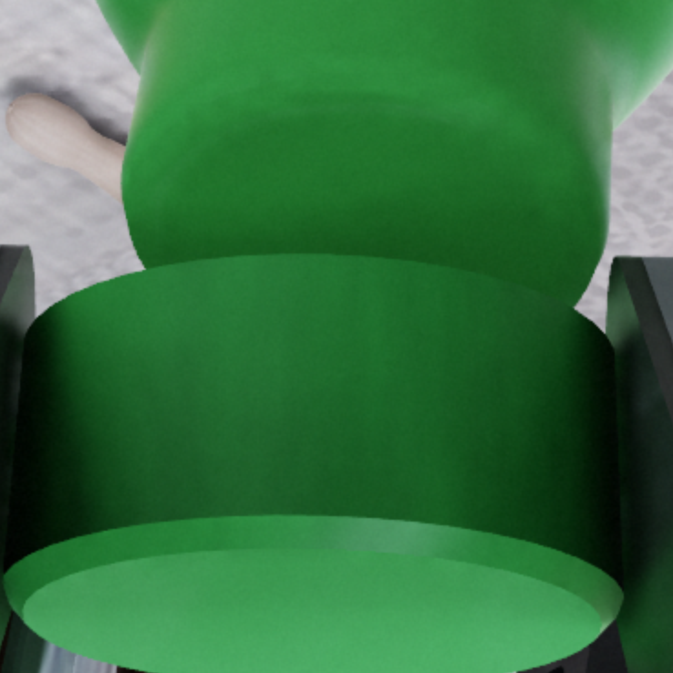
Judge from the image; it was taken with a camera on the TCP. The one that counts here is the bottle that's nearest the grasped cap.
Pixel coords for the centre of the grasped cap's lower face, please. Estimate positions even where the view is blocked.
(319, 366)

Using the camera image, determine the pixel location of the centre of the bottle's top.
(360, 239)

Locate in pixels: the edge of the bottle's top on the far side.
(343, 375)

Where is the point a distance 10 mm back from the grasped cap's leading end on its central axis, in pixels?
(315, 511)

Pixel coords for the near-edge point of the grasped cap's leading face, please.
(339, 254)

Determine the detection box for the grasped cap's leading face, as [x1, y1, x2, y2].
[23, 254, 613, 455]

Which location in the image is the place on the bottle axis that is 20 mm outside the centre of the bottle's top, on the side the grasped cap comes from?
(330, 493)

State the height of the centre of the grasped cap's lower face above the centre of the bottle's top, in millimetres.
8 mm

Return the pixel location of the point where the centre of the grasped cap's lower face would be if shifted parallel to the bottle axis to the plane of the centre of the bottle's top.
(331, 273)

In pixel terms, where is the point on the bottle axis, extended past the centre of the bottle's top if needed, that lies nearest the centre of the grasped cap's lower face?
(349, 333)

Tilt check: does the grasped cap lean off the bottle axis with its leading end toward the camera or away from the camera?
Toward

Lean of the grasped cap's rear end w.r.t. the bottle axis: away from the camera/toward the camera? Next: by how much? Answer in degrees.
Away, 14°

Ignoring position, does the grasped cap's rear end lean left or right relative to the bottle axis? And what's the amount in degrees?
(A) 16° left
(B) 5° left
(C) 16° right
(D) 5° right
D

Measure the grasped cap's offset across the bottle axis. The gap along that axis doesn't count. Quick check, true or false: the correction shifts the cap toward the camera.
True

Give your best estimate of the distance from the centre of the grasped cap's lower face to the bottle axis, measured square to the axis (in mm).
5 mm
